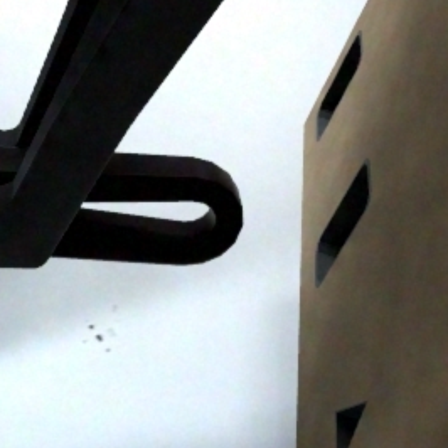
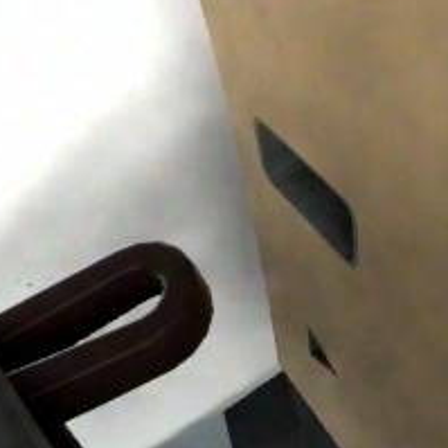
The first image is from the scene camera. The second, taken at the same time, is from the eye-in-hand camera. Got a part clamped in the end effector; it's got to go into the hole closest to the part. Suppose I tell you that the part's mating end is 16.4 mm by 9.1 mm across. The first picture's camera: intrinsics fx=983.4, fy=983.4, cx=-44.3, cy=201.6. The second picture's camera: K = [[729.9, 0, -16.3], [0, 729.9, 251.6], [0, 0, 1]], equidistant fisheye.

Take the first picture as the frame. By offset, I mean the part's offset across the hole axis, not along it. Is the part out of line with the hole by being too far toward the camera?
Yes
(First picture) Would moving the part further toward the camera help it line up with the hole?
No
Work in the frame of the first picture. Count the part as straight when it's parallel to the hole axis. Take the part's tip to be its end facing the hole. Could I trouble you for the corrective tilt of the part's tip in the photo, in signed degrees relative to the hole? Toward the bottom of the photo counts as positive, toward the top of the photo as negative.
+14°
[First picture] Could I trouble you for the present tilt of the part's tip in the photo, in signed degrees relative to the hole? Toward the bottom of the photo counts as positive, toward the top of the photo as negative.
-14°
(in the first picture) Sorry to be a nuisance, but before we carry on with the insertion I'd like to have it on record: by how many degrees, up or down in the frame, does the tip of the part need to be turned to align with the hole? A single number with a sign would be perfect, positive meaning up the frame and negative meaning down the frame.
-14°
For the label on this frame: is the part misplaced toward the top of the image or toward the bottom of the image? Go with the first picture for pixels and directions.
Bottom
